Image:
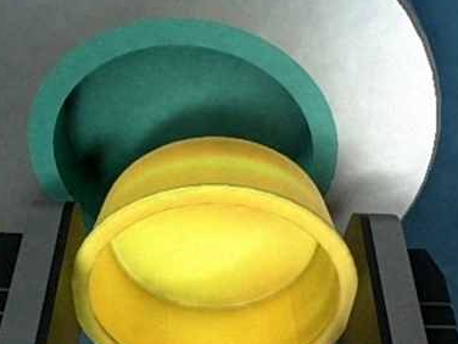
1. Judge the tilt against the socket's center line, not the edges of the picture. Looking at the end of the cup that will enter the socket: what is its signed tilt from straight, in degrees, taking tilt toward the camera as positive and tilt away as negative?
-5°
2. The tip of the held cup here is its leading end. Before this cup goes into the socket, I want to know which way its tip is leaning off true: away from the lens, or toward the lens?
Away from the lens
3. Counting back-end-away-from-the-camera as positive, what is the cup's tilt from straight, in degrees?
-5 degrees
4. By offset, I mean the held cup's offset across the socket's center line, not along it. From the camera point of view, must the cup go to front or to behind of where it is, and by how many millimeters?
To front, 11 mm
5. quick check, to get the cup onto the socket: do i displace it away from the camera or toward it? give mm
toward the camera, 11 mm
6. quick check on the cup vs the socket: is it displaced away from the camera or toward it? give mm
away from the camera, 11 mm
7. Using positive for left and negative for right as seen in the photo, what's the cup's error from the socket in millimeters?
-6 mm
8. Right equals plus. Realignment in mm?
-6 mm
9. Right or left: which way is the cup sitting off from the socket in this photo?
right
